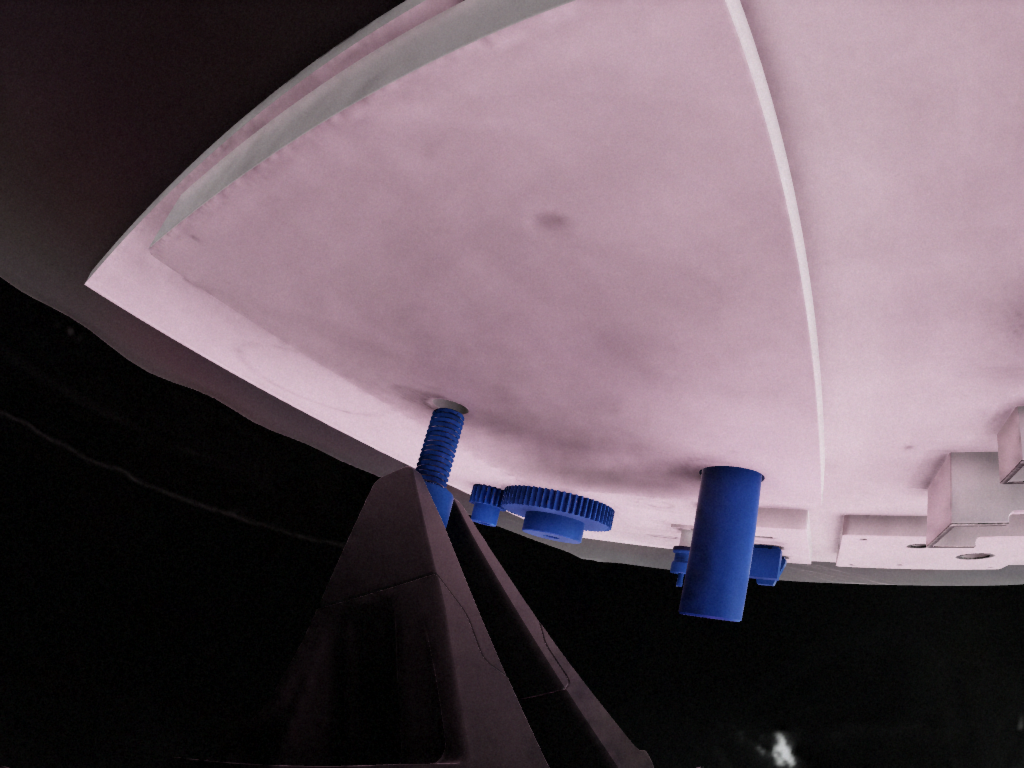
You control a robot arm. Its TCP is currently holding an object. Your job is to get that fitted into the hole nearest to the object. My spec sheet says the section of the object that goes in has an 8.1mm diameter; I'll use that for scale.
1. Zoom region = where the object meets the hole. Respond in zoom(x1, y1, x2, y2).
zoom(380, 350, 540, 510)
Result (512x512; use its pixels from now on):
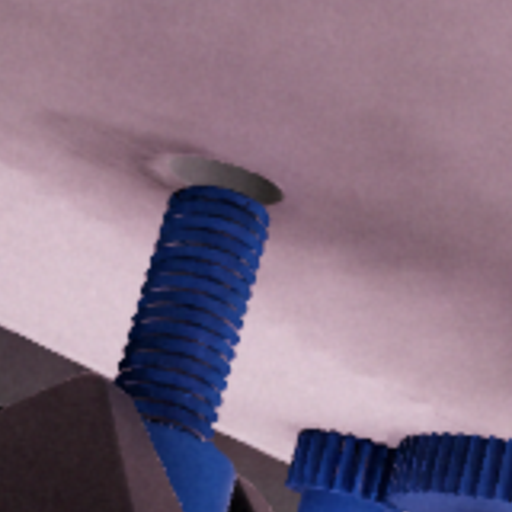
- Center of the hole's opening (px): (224, 182)
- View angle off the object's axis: 63 degrees
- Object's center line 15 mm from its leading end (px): (169, 386)

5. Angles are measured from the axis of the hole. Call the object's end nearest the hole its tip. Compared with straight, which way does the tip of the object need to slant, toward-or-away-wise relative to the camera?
Toward the camera
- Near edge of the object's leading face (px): (227, 187)
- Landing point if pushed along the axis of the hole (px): (225, 192)
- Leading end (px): (220, 211)

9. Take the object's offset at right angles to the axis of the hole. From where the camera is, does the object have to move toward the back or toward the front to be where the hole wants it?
front

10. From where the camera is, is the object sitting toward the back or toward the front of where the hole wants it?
back
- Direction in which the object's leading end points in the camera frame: [0.19, -0.83, 0.53]
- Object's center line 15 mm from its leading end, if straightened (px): (166, 395)
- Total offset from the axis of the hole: 2.6 mm
